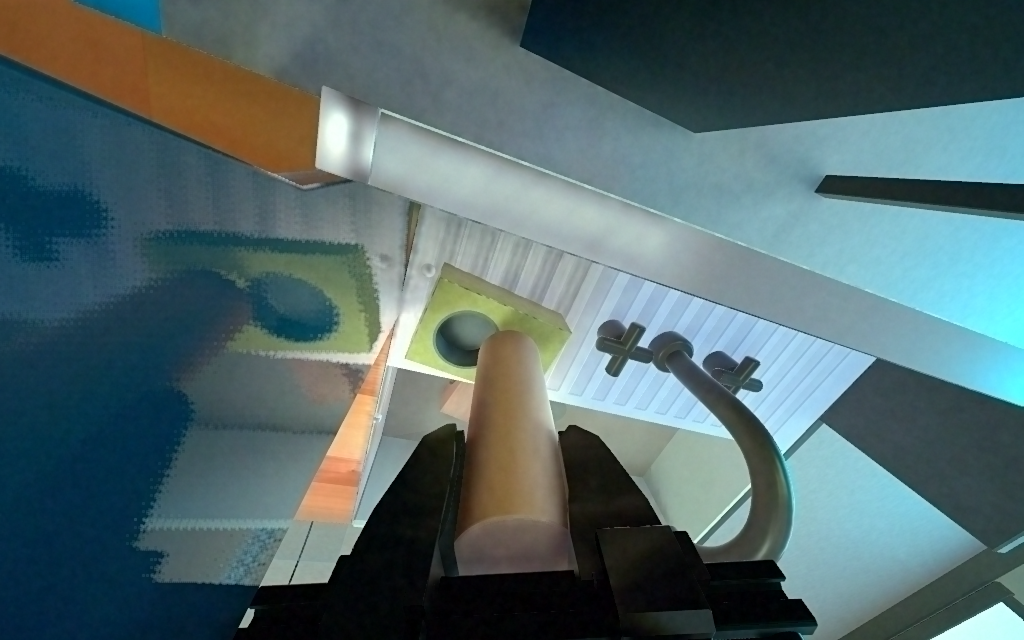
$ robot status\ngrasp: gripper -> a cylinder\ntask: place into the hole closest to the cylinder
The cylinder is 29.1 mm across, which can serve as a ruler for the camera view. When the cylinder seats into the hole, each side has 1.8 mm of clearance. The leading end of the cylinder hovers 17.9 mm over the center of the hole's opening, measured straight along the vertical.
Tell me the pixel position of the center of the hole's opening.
(467, 341)
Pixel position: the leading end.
(508, 357)
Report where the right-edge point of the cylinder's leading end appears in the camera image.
(539, 356)
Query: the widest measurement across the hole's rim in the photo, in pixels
63 px
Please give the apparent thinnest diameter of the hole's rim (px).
54 px
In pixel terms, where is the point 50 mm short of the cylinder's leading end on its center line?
(511, 432)
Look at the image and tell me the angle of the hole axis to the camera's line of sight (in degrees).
30.7°
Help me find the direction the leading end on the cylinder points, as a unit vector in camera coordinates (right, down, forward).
[-0.03, -0.40, 0.92]
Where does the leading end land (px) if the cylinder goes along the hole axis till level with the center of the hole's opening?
(505, 338)
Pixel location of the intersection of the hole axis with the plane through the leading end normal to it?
(466, 360)
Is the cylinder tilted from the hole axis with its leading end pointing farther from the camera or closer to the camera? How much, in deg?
Farther, 3.8°
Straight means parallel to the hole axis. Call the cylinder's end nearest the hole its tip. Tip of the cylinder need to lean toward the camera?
Yes
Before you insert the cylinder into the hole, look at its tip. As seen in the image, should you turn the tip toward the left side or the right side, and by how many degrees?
The left side, 4.5 degrees
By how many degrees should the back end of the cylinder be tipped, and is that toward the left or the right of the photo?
4.5°, toward the right.
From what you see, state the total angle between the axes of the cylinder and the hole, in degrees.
5.9°
